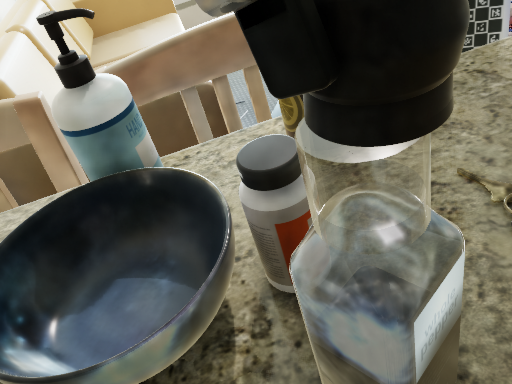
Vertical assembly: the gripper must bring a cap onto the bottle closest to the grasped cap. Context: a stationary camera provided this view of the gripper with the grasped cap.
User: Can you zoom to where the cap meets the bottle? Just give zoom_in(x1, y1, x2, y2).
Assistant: zoom_in(202, 0, 512, 310)
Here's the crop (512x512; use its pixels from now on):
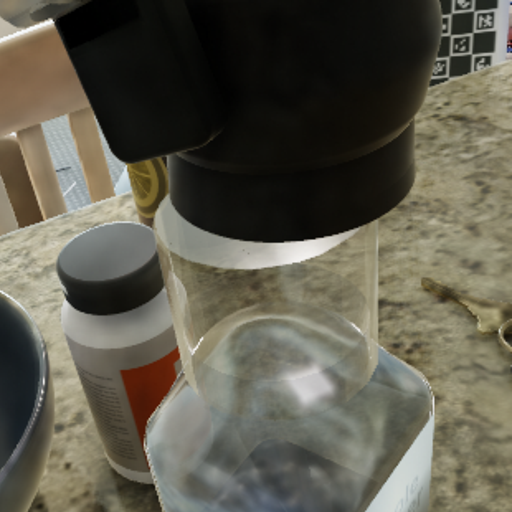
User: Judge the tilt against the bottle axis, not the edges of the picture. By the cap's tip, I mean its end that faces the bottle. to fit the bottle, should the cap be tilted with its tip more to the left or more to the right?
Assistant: right
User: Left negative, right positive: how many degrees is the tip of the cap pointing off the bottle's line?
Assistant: -2°
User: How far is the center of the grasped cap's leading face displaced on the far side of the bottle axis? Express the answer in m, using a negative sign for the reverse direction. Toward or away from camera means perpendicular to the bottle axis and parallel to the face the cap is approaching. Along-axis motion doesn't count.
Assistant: 0.0053
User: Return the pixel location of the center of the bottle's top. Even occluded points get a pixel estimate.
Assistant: (260, 204)
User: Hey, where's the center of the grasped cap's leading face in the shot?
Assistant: (287, 176)
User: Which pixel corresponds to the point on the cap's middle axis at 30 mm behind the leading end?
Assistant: (280, 27)
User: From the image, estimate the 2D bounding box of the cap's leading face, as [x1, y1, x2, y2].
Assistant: [169, 122, 415, 243]
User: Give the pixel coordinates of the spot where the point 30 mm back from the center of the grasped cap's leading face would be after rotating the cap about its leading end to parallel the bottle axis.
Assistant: (274, 28)
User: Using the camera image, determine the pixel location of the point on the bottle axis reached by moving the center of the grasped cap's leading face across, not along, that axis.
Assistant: (259, 194)
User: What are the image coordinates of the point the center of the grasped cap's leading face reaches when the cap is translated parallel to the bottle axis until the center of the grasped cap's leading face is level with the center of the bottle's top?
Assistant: (287, 186)
